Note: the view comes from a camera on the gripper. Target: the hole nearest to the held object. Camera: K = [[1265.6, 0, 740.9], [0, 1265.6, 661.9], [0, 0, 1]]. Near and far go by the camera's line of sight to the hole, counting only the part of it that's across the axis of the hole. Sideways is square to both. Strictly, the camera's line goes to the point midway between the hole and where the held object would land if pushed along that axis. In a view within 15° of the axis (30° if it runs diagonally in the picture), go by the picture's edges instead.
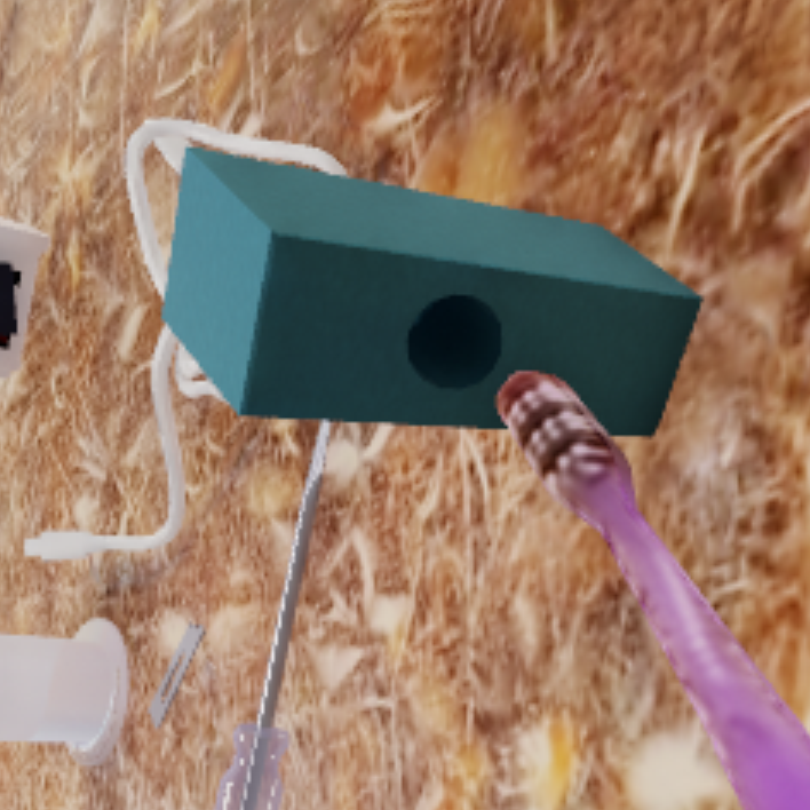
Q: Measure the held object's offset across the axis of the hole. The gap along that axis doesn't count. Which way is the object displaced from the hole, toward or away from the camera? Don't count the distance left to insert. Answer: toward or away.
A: toward
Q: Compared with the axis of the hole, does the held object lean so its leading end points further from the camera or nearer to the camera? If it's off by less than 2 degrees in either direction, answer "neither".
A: further
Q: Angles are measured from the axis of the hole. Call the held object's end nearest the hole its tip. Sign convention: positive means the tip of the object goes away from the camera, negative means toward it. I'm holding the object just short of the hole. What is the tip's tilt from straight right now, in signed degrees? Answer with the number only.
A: 3
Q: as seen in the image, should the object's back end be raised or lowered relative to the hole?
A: it should be raised.
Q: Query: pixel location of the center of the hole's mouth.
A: (455, 344)
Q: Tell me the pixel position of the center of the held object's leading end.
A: (526, 387)
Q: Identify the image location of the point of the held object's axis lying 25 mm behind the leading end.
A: (583, 474)
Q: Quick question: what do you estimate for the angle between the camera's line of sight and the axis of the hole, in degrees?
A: 37
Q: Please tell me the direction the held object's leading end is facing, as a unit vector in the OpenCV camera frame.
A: [-0.46, -0.66, 0.60]
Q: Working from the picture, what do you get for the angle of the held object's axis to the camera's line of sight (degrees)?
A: 38
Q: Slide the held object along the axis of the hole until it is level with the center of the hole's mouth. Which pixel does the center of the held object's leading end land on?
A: (456, 324)
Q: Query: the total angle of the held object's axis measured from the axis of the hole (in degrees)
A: 10
